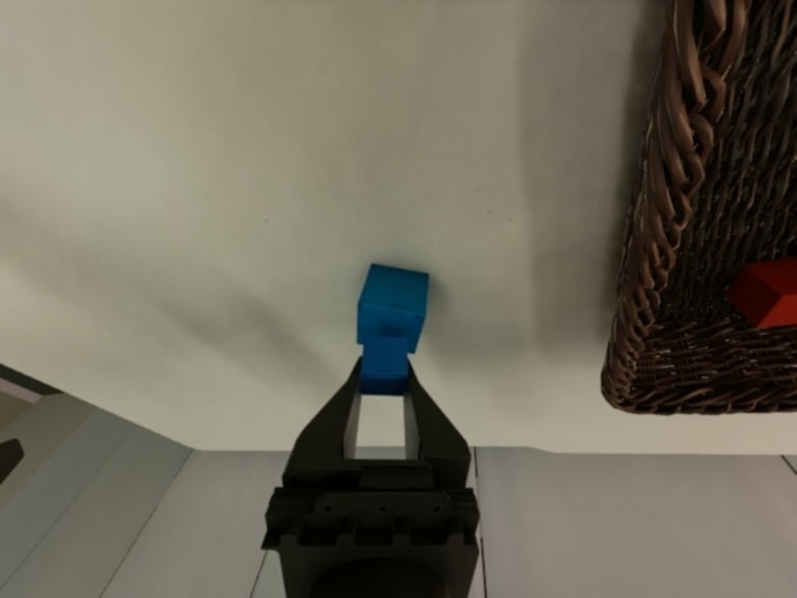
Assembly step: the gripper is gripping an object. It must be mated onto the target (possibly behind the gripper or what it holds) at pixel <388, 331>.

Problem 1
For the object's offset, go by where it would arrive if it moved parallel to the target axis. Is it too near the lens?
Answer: Yes
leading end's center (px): (384, 348)
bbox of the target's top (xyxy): [355, 303, 426, 355]
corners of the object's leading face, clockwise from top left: (364, 335), (406, 337), (402, 361), (363, 359)
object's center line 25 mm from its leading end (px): (383, 380)
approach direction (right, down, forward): [0.13, -0.68, 0.72]
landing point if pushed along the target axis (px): (388, 329)
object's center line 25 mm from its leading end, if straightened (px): (378, 380)
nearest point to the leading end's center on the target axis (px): (384, 350)
